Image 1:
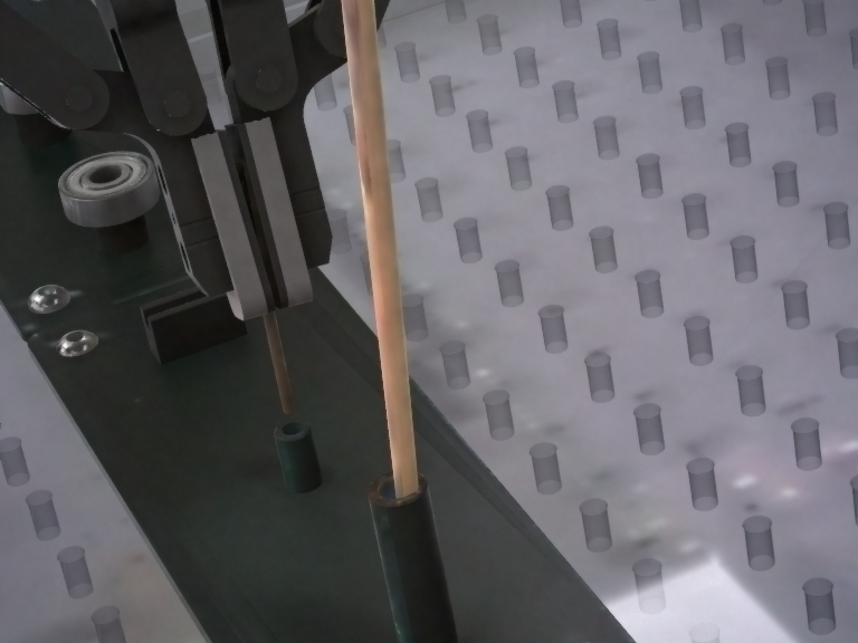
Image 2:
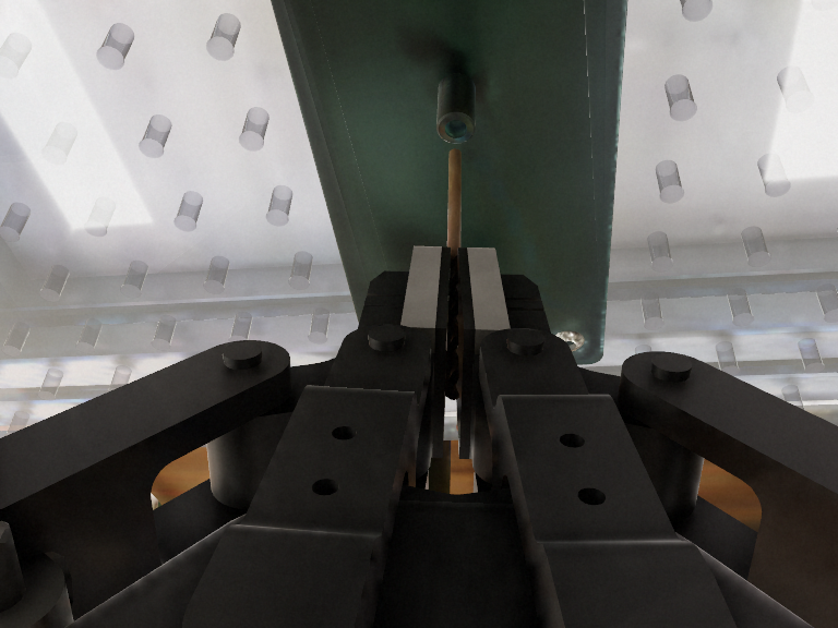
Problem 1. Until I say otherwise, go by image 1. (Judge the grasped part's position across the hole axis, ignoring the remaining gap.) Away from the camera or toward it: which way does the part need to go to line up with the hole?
away
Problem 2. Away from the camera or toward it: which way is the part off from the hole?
toward
